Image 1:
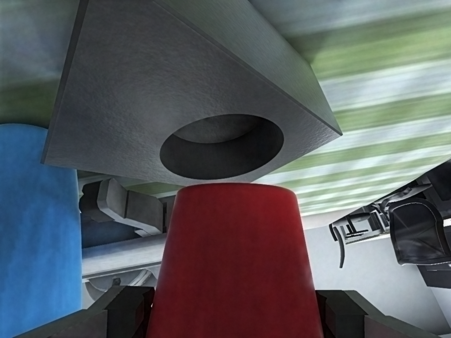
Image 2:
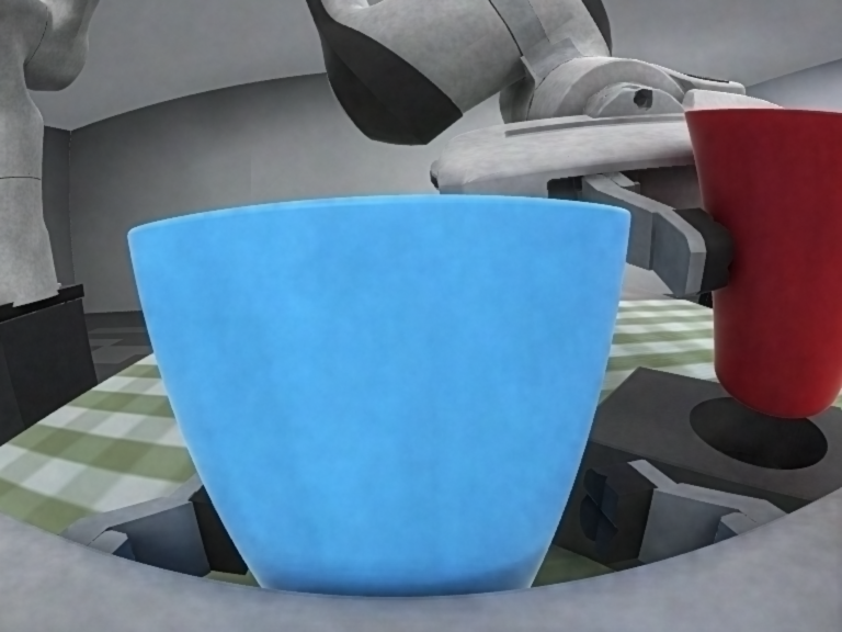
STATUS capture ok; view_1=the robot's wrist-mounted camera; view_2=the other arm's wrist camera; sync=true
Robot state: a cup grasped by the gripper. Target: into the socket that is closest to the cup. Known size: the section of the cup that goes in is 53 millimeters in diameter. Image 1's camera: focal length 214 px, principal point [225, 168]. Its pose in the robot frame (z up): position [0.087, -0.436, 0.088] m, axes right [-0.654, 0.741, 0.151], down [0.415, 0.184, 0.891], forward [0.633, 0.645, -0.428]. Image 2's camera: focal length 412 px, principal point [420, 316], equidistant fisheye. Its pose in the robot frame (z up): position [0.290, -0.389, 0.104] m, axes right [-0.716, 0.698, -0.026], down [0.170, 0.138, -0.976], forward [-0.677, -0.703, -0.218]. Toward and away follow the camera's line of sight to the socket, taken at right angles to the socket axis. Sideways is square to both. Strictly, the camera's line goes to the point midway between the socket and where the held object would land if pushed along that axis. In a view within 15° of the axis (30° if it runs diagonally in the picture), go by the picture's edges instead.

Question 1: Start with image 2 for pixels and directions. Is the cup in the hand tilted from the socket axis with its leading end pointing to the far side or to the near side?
Far side
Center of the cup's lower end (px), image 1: [235, 192]
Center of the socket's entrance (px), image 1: [223, 154]
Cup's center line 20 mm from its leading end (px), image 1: [234, 244]
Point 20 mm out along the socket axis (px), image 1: [230, 197]
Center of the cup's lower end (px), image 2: [776, 376]
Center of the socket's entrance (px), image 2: [759, 427]
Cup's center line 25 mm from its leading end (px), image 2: [790, 306]
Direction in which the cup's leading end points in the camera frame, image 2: [0.21, 0.90, 0.38]
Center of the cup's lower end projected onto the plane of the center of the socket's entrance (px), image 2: [764, 427]
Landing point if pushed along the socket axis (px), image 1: [228, 154]
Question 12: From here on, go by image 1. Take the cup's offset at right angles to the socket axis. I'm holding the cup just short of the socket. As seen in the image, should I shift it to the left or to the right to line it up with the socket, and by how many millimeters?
To the left, 2.4 mm
